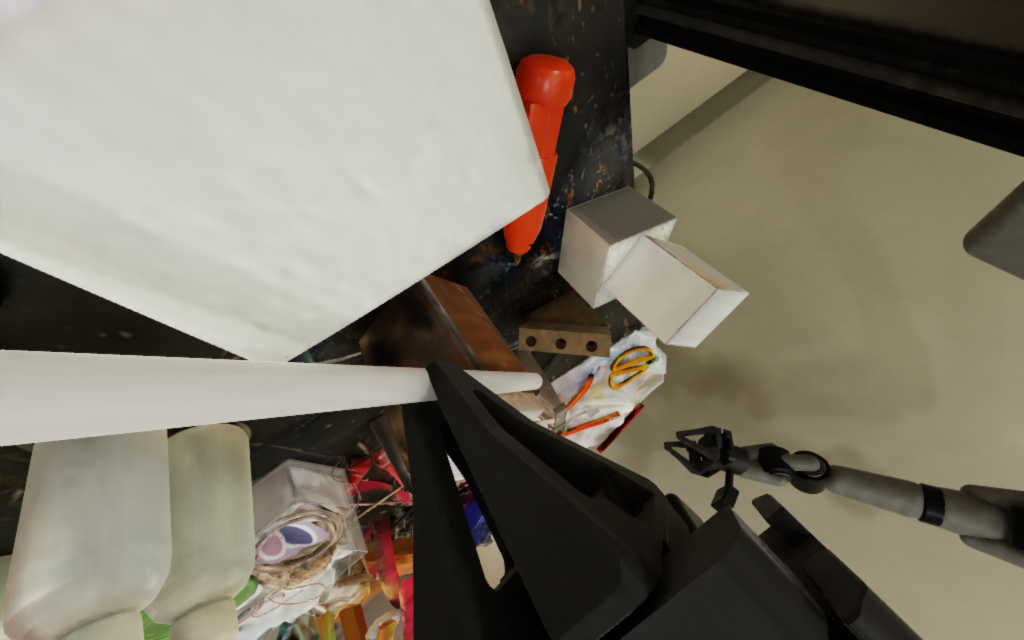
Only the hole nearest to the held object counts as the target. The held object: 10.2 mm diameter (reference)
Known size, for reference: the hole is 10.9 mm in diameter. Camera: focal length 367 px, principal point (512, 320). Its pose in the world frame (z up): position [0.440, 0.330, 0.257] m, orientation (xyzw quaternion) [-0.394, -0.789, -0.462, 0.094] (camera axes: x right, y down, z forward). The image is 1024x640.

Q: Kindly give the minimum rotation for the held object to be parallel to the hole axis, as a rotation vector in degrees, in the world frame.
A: [-16, 2, 4]
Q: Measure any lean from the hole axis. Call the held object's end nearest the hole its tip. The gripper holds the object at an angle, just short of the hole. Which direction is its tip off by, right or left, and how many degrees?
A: Right, 8.5 degrees
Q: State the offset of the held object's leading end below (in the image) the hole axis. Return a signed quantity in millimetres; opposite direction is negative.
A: 1
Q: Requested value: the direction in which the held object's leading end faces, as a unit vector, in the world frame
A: [0.07, 0.97, -0.24]
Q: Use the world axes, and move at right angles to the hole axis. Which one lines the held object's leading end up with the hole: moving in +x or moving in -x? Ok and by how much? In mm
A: 4 mm -x
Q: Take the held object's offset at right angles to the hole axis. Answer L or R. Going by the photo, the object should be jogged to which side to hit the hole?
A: R
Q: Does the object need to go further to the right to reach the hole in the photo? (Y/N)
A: Y
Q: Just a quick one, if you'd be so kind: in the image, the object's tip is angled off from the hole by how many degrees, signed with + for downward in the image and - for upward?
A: +13.9°
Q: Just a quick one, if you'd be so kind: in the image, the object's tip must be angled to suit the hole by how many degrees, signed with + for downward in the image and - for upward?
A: -13.9°
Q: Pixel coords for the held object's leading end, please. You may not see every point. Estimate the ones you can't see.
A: (534, 381)
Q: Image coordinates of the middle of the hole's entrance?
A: (560, 343)
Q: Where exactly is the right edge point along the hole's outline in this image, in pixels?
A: (566, 344)
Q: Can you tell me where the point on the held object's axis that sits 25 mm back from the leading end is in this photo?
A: (522, 381)
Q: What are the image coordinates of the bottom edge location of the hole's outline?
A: (560, 349)
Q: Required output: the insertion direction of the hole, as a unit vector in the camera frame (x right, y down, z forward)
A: [0.21, -0.10, 0.97]
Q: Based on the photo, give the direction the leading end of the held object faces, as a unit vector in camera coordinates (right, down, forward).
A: [0.34, 0.15, 0.93]
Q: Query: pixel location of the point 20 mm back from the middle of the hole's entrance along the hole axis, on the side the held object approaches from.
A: (559, 347)
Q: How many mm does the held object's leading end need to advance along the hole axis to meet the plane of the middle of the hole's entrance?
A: Hard to tell from nearly end-on: about 129 to 167 mm. A side view would help.
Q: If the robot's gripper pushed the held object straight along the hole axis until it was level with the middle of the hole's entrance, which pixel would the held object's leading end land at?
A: (555, 344)
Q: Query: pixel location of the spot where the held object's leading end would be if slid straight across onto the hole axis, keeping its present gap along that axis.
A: (543, 380)
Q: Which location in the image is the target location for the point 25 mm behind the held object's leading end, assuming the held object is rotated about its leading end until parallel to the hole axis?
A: (528, 393)
